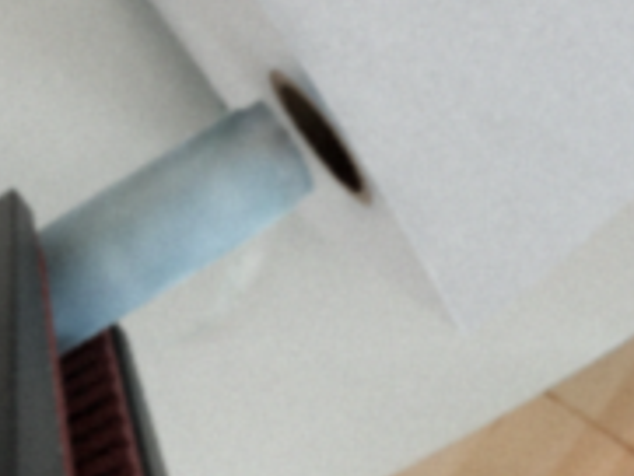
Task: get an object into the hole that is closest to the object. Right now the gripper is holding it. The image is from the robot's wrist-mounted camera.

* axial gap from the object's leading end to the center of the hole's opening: 2.5 mm
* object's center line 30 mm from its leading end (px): [100, 262]
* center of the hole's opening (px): [320, 138]
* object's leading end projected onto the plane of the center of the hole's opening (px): [305, 132]
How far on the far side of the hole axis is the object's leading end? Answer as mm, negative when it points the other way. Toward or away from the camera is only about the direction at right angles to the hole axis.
5.6
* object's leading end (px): [290, 143]
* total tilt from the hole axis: 5°
